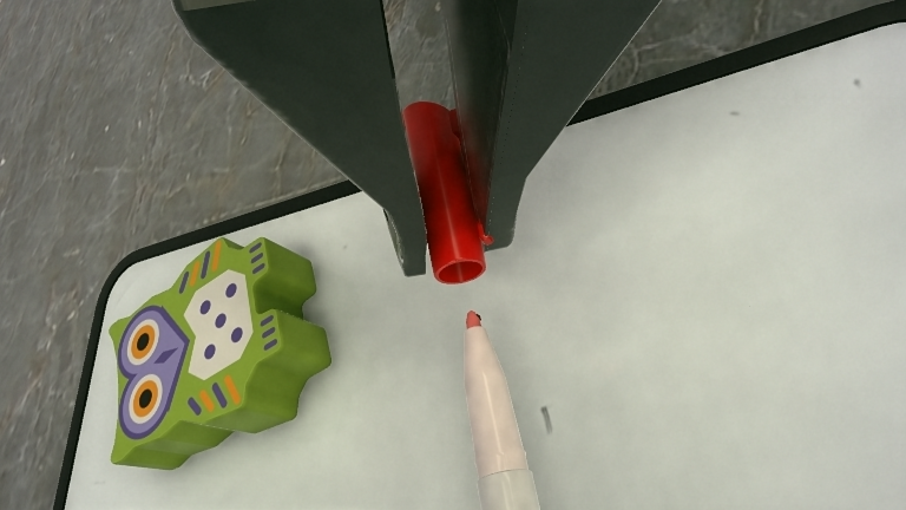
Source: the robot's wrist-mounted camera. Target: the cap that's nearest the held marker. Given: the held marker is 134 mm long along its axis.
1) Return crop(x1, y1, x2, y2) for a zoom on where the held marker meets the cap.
crop(370, 250, 610, 490)
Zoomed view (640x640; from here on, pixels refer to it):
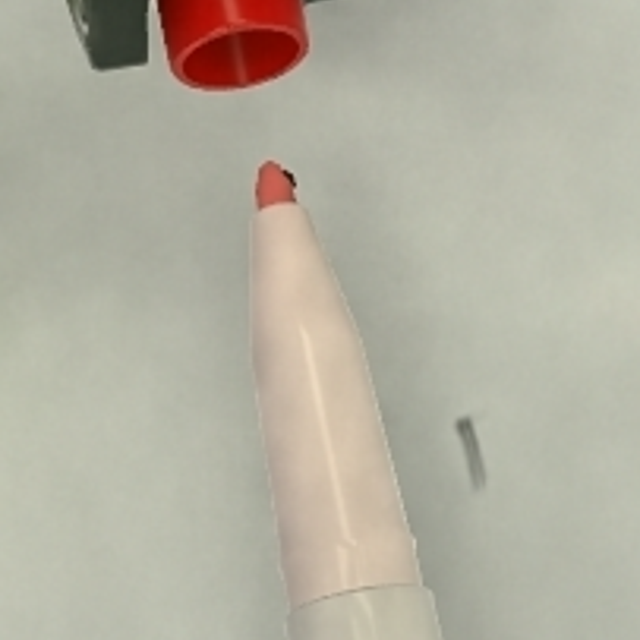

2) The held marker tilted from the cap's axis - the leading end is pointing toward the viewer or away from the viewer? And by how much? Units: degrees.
Away, 1°

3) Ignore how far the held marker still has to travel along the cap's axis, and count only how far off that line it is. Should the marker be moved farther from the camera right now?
No

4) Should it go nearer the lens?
Yes

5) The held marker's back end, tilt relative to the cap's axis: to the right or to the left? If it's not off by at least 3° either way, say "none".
none

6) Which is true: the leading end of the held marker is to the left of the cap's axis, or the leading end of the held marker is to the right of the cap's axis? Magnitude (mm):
Right, 0.5 mm

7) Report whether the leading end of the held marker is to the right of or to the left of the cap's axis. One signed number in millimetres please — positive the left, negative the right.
-0.5
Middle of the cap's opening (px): [240, 58]
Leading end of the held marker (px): [269, 162]
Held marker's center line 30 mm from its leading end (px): [350, 563]
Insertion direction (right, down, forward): [-0.18, -0.87, 0.47]
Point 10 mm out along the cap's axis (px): [266, 182]
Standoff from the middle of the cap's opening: 5.7 mm
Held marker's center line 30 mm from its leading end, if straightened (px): [354, 564]
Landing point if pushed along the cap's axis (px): [255, 95]
